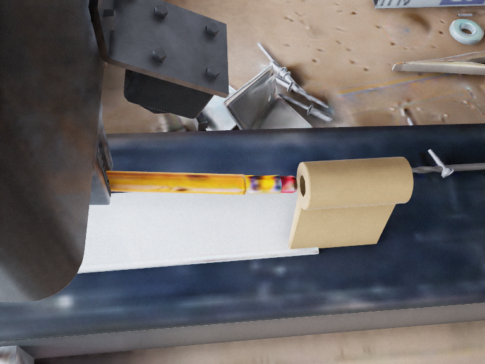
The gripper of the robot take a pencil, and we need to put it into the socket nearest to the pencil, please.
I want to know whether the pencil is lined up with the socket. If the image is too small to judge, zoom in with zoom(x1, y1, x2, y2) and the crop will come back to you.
zoom(230, 140, 330, 240)
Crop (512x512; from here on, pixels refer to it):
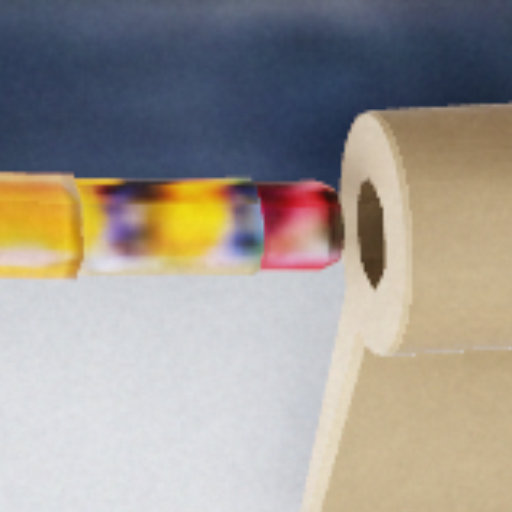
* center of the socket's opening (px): (371, 234)
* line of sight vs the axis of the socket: 75 degrees
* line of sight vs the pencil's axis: 76 degrees
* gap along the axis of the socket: 2.8 mm
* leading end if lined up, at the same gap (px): (338, 235)
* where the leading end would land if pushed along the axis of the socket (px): (369, 225)
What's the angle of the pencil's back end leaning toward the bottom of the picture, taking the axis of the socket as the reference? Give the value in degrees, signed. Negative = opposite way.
-4
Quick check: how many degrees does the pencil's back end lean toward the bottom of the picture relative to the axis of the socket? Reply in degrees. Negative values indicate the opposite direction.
-4
